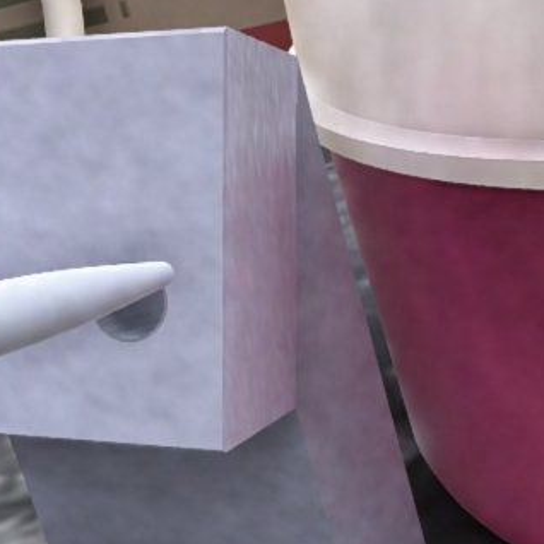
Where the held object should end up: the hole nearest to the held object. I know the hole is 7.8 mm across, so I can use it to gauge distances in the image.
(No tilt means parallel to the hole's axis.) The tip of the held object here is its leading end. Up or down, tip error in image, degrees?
Up 2°
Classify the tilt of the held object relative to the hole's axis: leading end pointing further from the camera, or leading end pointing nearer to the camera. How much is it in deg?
8° nearer
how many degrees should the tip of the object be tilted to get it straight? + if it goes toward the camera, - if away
-8°
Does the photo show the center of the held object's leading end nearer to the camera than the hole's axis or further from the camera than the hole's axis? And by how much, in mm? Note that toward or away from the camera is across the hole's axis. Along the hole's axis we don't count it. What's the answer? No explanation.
7.4 mm nearer
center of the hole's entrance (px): (128, 301)
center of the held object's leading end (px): (162, 273)
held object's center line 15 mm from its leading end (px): (89, 293)
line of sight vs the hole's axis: 19°
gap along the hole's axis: 10.0 mm
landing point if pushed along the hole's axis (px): (191, 268)
